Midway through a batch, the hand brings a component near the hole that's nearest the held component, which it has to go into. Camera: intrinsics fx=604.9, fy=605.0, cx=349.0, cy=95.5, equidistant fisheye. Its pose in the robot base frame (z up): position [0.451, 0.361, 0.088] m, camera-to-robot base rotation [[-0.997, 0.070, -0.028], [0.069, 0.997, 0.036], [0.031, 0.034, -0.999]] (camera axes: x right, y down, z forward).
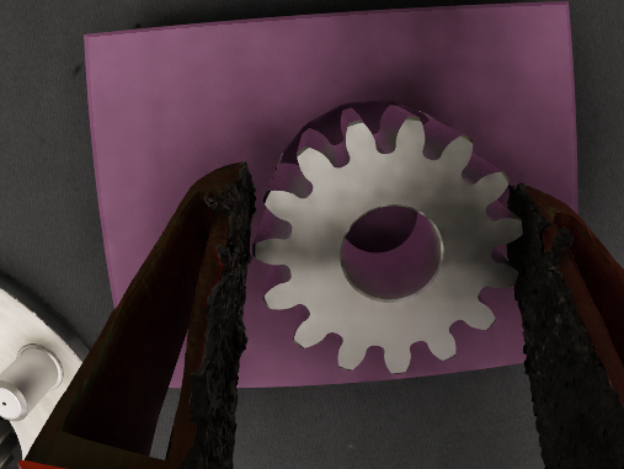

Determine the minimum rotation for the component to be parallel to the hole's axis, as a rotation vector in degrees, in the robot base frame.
[1, 1, 0]

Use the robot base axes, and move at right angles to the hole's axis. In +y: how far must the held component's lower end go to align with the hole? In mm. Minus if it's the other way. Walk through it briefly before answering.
Move right ≈ 0.7 mm, along [-1.00, 0.07, 0.00]
Move down in the image ≈ 2.2 mm, along [0.07, 1.00, 0.00]
y: 0.7 × 0.07 + 2.2 × 1.0 = 2.2 mm
Answer: +2.2

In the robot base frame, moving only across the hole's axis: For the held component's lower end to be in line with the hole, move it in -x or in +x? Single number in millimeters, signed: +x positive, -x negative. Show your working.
Move right ≈ 0.7 mm, along [-1.00, 0.07, 0.00]
Move down in the image ≈ 2.2 mm, along [0.07, 1.00, 0.00]
x: 0.7 × -1.0 + 2.2 × 0.07 = -0.5 mm
Answer: -0.5

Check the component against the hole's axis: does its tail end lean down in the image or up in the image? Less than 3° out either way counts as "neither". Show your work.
Leading end at (377,214)
20 mm back along its center line: (388,245)
If it were straight, that would be at (386,242)
The difference has a component of 2.5 px down in the image
At about 5.98 px/mm, that's 2.5 / 5.98 = 0.4 mm
Its tail end leans asin(0.4 / 20) = 1° that way, so its leading end points up in the image
Answer: neither

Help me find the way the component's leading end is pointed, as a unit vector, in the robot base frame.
[0.01, -0.02, -1.00]

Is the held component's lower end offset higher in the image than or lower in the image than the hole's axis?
higher

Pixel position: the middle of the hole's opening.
(373,204)

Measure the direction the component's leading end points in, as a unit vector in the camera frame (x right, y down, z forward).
[-0.05, -0.05, 1.00]

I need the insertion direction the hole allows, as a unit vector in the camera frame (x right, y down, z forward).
[-0.03, -0.03, 1.00]

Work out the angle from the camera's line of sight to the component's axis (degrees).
15

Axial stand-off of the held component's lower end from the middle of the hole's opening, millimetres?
Unclear when looking along the axis: roughly 16 to 30 mm. A side view would settle it.

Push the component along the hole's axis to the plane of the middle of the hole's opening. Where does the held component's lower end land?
(370,194)
